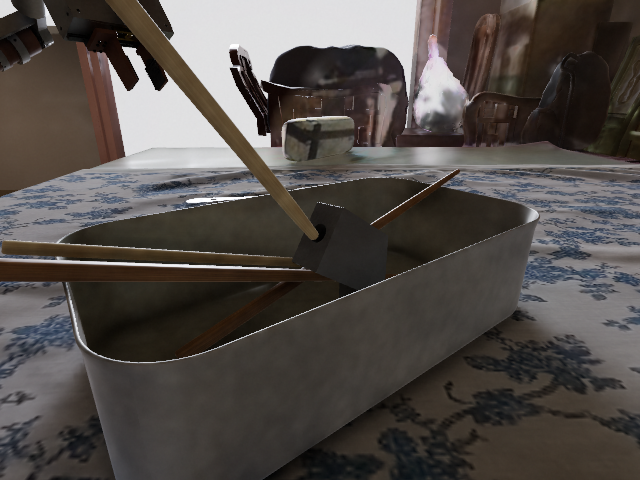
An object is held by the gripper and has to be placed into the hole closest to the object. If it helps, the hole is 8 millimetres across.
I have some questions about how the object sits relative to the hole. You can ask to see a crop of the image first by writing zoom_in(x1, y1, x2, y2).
zoom_in(250, 200, 350, 300)
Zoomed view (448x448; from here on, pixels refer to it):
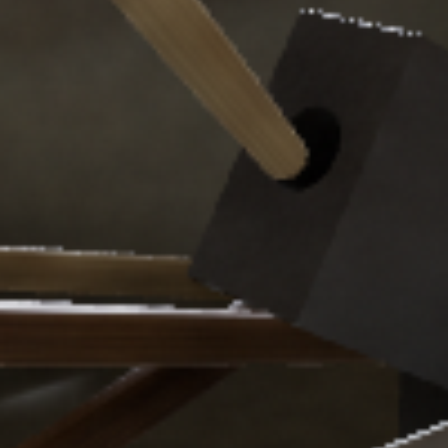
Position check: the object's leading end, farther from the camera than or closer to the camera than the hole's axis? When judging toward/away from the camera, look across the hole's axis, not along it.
Closer
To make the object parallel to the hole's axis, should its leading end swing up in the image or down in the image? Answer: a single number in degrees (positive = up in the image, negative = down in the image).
17
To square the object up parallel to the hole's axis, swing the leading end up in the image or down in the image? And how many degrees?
Up, 17°
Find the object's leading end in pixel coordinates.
(290, 164)
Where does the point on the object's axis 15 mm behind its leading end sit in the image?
(199, 53)
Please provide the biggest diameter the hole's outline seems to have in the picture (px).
91 px
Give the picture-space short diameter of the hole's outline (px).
60 px
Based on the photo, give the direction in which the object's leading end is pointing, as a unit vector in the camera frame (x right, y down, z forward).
[0.46, 0.57, 0.68]
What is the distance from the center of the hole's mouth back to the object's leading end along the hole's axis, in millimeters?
5 mm
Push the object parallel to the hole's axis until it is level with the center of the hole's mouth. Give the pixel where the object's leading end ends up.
(328, 184)
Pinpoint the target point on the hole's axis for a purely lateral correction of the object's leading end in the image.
(268, 128)
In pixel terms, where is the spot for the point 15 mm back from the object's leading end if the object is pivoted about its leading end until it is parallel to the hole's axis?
(162, 99)
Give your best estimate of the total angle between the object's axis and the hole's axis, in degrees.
18°
